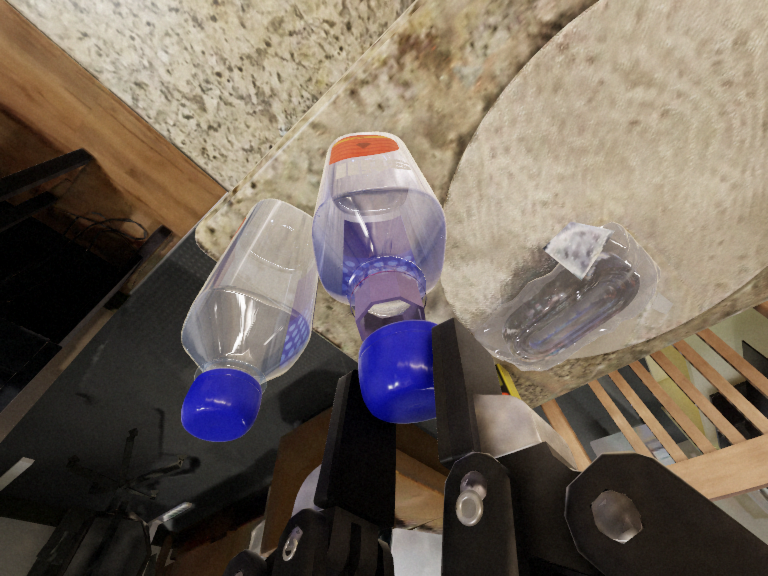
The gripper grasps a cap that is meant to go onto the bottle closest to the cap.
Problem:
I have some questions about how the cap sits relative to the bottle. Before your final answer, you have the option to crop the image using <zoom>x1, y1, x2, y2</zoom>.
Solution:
<zoom>270, 240, 480, 450</zoom>
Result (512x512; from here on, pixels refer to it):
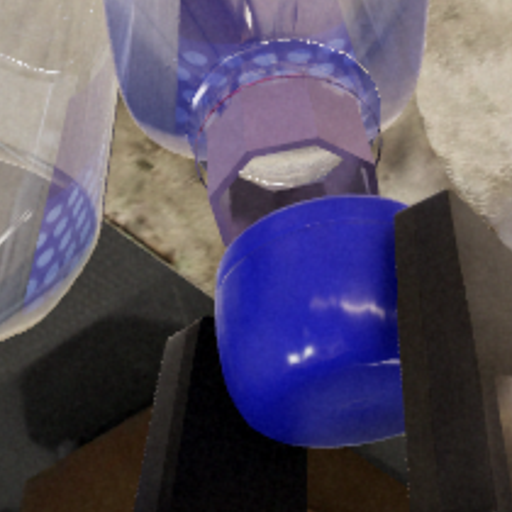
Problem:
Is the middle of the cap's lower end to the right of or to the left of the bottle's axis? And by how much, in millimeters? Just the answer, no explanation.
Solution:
3.3 mm right
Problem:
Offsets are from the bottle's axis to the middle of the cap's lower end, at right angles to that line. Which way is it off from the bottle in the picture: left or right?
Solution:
Right
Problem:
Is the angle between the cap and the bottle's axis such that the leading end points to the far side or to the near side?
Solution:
near side
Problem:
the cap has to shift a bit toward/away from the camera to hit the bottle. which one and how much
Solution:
away, 1.0 mm
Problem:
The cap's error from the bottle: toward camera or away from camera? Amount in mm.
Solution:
Toward camera, 1.0 mm.
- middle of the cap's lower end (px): [330, 260]
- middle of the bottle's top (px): [297, 207]
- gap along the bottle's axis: 12.4 mm
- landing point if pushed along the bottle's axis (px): [318, 198]
